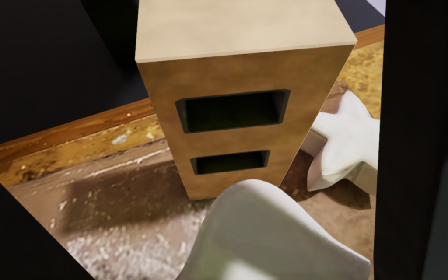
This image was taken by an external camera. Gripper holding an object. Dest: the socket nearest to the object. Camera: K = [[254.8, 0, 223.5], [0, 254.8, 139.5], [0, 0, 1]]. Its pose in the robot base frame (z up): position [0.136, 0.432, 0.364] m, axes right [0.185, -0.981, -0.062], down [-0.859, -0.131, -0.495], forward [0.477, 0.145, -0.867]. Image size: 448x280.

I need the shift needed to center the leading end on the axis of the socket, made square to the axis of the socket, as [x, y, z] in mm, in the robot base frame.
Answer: [0.0, 0.0, -1.6]
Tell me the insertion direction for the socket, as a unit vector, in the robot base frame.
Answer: [0.95, 0.31, 0.00]
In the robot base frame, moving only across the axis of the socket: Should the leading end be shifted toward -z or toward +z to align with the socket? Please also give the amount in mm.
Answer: -z, 1.6 mm
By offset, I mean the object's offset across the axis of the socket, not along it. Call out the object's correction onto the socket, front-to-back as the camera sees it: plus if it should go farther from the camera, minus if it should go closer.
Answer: +1.6 mm
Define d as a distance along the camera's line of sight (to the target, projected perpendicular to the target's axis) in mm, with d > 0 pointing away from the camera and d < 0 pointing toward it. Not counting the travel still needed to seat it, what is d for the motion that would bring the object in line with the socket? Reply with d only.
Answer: 1.6
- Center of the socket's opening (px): [233, 112]
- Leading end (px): [247, 187]
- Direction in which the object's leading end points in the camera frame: [-0.11, -0.86, 0.50]
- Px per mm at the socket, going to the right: 3.1
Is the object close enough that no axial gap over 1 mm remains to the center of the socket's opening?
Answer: No
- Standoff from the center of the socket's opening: 26.1 mm
